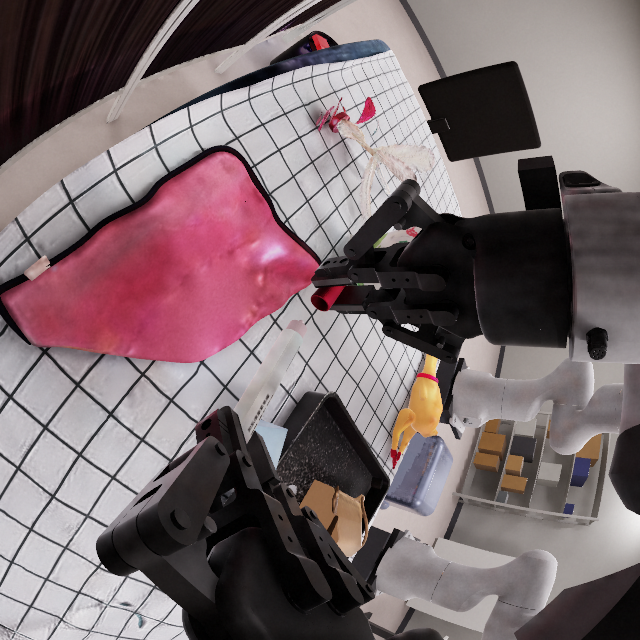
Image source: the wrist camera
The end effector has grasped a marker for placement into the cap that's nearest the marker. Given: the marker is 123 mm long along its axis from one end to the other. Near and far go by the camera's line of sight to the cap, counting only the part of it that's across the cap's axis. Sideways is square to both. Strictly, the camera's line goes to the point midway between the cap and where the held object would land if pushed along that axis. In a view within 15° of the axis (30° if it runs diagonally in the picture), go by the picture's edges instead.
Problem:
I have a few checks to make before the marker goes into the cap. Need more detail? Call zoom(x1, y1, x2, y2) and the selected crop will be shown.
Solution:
zoom(240, 260, 370, 390)
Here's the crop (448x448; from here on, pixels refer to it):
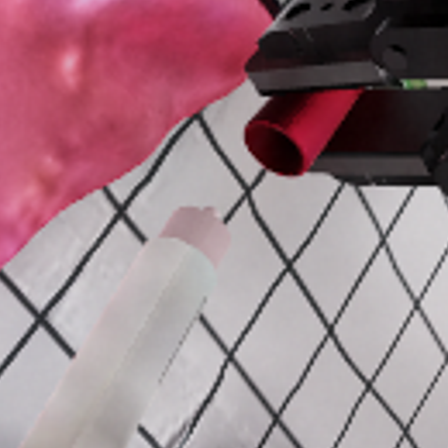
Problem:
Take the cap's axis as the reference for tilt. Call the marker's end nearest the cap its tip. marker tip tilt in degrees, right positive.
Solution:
-6
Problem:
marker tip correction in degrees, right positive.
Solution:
6
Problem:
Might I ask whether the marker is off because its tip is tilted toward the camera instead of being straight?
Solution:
No
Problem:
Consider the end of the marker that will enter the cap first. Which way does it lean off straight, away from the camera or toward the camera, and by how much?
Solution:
Away from the camera, 9°
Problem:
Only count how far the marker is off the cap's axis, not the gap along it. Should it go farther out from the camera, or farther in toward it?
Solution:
Farther out from the camera, 11.6 mm.
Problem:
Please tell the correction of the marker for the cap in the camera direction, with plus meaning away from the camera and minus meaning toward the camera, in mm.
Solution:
+11.6 mm
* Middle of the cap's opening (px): (274, 150)
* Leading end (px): (213, 208)
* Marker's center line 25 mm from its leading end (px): (157, 303)
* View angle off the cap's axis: 55°
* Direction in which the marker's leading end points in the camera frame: [0.36, -0.67, 0.65]
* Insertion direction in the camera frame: [0.51, -0.68, 0.53]
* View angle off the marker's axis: 51°
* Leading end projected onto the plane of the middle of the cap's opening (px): (285, 118)
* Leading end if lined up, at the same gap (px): (204, 239)
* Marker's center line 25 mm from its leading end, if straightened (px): (139, 302)
